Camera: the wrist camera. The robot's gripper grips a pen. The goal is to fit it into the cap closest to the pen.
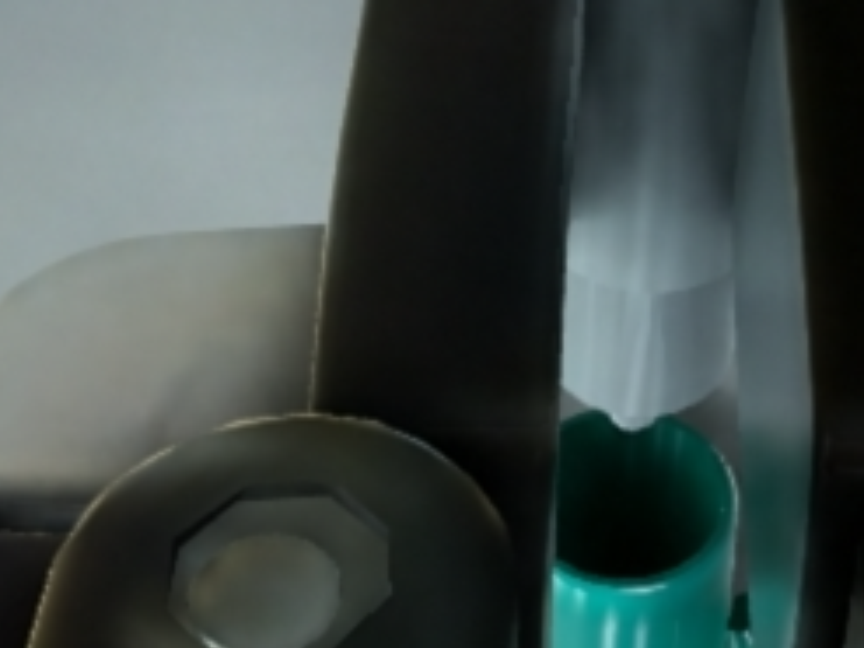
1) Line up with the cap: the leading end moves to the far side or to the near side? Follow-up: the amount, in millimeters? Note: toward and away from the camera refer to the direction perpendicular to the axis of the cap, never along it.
0 mm

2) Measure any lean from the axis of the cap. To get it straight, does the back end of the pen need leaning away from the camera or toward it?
Away from the camera

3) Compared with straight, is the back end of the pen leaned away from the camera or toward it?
Toward the camera

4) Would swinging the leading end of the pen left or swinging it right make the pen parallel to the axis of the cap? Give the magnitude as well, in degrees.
0°

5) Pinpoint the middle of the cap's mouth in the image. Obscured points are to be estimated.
(623, 494)

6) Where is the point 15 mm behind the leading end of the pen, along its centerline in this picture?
(646, 230)

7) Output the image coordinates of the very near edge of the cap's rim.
(618, 580)

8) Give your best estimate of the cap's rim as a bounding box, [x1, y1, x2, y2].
[522, 415, 723, 578]

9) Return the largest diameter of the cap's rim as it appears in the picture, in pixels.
201

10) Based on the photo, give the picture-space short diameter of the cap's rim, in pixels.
162

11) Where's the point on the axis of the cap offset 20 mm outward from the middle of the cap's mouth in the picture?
(636, 243)

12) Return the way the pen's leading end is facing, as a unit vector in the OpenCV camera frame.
[-0.08, 0.69, 0.72]

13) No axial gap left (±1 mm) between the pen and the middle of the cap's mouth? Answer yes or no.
No

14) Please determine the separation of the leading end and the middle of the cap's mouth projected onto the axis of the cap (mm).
7

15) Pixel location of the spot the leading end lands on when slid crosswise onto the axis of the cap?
(627, 413)

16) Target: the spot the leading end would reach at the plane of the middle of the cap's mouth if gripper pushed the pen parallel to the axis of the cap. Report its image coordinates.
(628, 499)
